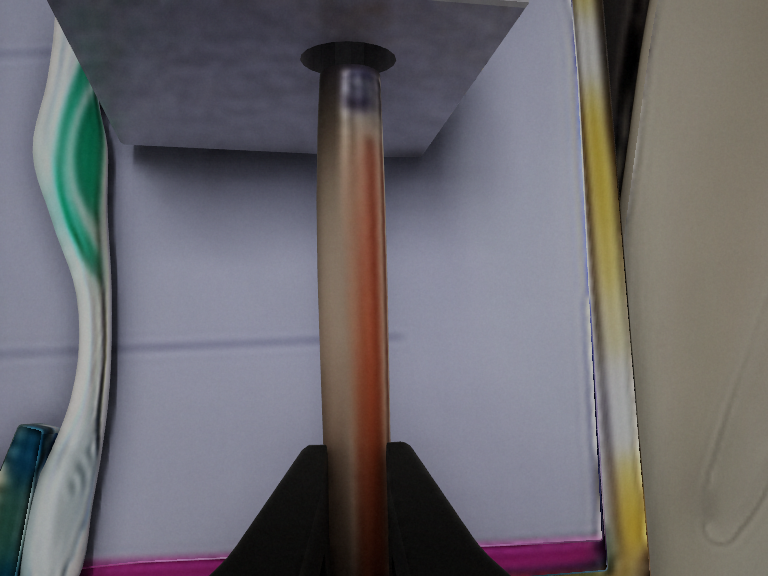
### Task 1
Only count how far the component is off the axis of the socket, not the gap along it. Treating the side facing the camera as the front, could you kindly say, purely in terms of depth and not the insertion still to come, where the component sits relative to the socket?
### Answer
In front of it
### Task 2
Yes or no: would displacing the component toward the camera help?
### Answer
No
